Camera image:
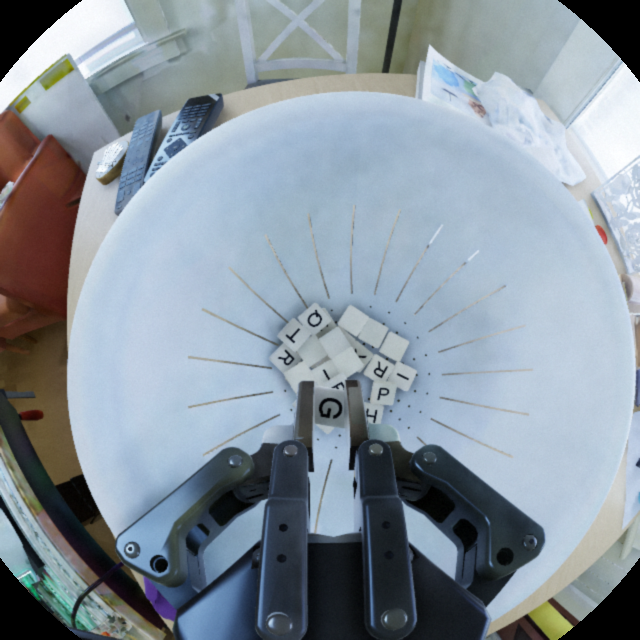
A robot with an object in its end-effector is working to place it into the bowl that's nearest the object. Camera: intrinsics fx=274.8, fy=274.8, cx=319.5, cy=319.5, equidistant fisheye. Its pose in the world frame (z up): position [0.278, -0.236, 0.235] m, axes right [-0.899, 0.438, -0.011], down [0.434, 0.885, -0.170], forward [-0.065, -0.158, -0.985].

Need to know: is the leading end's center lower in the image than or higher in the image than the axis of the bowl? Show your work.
Leading end at (330, 406), bowl at (377, 383)
Gap along the axis ≈ 0.5 mm
Pushed straight in, it lands at (330, 406)
Its miss has a component of 21.7 px toward the bottom of the picture
Scale that way ≈ 1.92 px/mm
Offset = 21.7 / 1.92 = 11.3 mm
Final answer: lower
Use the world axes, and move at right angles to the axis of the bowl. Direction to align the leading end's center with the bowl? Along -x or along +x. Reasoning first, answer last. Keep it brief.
Move right ≈ 24.5 mm, along [-0.90, 0.44, 0.00]
Move toward the bottom of the picture ≈ -11.3 mm, along [0.44, 0.90, 0.00]
x: 24.5 × -0.9 + -11.3 × 0.44 = -27.0 mm
Final answer: -x
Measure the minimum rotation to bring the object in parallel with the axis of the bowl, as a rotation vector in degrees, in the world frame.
[2, -1, 0]
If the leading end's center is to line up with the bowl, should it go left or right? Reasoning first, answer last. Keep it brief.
Leading end at (330, 406), bowl at (377, 383)
Gap along the axis ≈ 0.5 mm
Pushed straight in, it lands at (330, 406)
Its miss has a component of 47.5 px left
Scale that way ≈ 1.94 px/mm
Offset = 47.5 / 1.94 = 24.5 mm
Final answer: right
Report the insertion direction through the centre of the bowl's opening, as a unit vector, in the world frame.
[0.00, 0.00, -1.00]
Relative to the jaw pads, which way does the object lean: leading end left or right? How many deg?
0°
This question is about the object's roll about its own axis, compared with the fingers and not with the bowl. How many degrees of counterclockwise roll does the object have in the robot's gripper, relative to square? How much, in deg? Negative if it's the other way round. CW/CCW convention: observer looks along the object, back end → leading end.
-11
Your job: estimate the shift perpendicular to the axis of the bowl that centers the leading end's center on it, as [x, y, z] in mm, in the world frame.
[-27.0, 0.6, 0.0]
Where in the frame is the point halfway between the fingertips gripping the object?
(330, 395)
